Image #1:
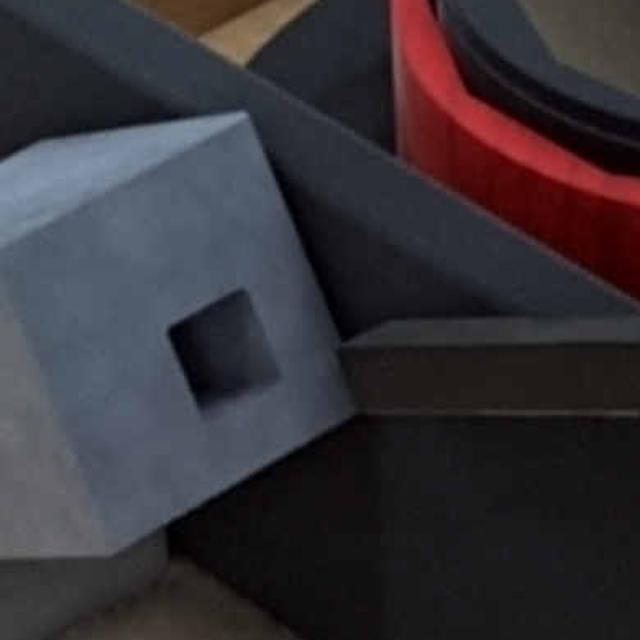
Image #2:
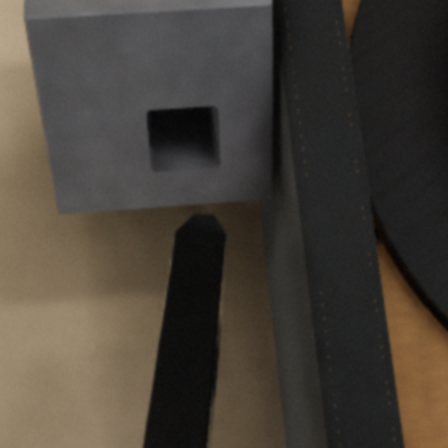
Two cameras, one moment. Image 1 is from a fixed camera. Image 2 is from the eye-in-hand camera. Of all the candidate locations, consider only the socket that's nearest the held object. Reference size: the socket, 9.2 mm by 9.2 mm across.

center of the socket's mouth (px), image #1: (225, 355)
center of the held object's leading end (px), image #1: (344, 367)
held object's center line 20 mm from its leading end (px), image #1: (451, 366)
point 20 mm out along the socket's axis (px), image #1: (354, 344)
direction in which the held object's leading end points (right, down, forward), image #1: [-0.39, 0.05, 0.92]
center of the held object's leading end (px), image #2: (204, 223)
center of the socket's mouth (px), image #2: (184, 139)
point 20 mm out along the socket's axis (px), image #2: (196, 230)
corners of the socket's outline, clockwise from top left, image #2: (145, 110), (218, 105), (220, 167), (151, 172)
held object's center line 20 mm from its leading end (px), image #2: (191, 328)
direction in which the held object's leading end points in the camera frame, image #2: [0.02, -0.68, 0.73]
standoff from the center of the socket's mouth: 15.3 mm
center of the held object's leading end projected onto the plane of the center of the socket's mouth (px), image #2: (194, 154)
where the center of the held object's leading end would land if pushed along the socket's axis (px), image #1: (246, 374)
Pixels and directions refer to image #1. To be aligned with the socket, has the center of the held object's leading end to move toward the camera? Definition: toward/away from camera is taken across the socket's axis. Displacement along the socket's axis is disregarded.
yes
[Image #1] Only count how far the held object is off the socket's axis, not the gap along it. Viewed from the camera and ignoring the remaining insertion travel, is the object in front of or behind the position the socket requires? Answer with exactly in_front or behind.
behind
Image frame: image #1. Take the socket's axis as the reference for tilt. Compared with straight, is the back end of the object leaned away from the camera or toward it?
Toward the camera
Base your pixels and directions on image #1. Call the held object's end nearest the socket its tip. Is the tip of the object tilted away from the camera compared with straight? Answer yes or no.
yes
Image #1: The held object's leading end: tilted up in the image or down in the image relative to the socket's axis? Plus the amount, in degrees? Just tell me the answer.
1.5° up
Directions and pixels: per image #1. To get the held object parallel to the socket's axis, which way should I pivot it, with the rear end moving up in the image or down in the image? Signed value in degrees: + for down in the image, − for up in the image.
-1.5
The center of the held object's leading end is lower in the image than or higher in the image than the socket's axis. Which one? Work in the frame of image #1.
lower
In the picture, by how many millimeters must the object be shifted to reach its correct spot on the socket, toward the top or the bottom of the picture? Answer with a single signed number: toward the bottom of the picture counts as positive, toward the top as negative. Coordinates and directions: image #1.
-1.8 mm
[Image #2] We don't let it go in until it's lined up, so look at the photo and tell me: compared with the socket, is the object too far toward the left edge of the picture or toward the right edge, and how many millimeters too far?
Toward the right edge, 1.1 mm
